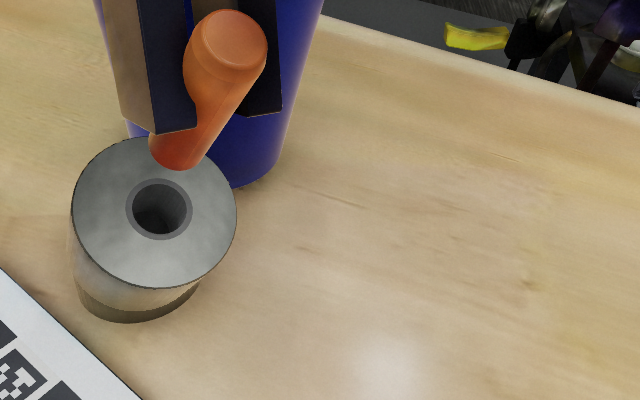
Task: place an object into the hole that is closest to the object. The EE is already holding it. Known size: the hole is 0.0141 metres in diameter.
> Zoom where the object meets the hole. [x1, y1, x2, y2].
[30, 50, 270, 290]
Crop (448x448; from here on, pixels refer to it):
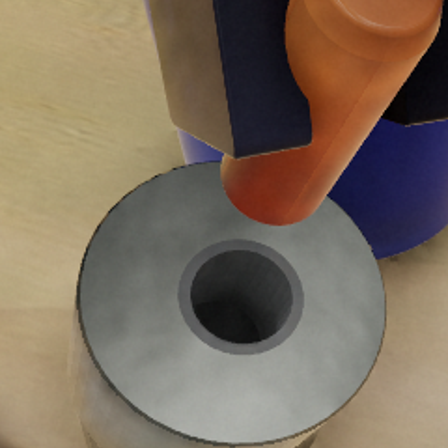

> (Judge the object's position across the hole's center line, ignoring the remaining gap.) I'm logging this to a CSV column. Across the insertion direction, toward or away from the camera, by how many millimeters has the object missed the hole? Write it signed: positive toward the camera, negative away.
-3

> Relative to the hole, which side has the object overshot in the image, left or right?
Left

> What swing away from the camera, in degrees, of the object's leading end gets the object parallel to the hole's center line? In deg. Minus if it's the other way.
-0.7

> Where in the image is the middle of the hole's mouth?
(242, 296)

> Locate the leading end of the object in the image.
(273, 179)

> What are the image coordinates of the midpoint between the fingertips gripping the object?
(320, 114)

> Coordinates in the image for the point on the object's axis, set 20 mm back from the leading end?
(315, 101)

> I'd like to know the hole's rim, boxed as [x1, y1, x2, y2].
[190, 250, 292, 343]

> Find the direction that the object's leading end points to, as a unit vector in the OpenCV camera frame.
[-0.44, 0.31, 0.84]

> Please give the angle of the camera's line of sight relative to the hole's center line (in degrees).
20.7 degrees

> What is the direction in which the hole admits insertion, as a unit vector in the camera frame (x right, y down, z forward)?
[-0.43, 0.32, 0.84]

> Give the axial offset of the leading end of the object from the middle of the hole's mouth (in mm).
30 mm

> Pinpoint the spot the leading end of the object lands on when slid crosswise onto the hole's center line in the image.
(289, 216)

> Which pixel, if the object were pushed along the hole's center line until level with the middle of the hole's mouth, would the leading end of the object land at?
(229, 265)

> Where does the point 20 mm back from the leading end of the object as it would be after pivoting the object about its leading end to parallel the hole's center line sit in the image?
(313, 98)
